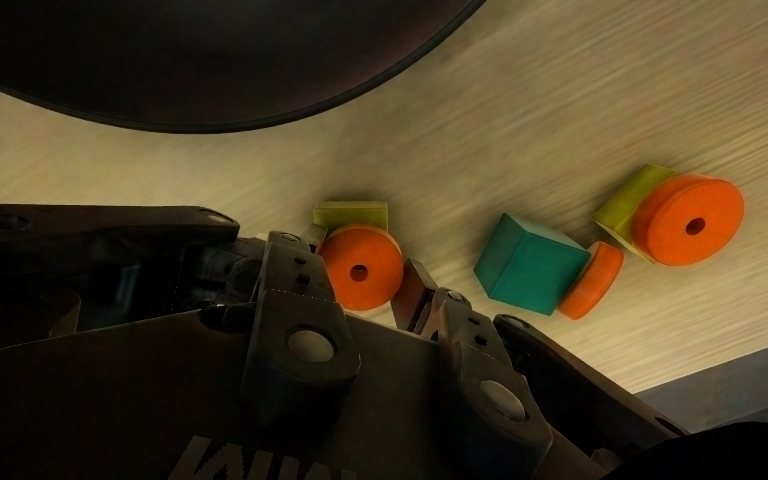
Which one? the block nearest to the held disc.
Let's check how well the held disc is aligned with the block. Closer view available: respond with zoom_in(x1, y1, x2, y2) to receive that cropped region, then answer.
zoom_in(260, 170, 430, 340)
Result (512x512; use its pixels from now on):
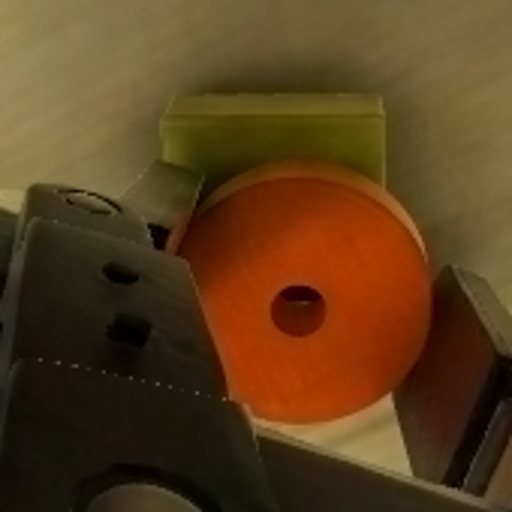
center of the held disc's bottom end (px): (301, 279)
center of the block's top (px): (276, 215)
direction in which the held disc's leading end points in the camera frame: [-0.03, -0.33, 0.94]
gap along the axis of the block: 3.8 mm
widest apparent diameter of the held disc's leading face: 253 px
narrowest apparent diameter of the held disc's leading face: 232 px

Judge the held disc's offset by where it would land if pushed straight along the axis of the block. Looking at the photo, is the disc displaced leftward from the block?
No

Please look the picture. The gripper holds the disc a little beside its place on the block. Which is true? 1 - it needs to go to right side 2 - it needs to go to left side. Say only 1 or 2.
2
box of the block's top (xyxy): [156, 114, 385, 308]
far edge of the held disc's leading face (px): (288, 391)
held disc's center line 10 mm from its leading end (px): (299, 308)

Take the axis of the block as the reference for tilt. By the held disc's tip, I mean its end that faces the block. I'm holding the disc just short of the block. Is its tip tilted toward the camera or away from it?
Away from the camera.

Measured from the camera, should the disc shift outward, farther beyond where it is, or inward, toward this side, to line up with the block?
Inward

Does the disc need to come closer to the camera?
Yes.
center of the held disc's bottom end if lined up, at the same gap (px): (274, 226)
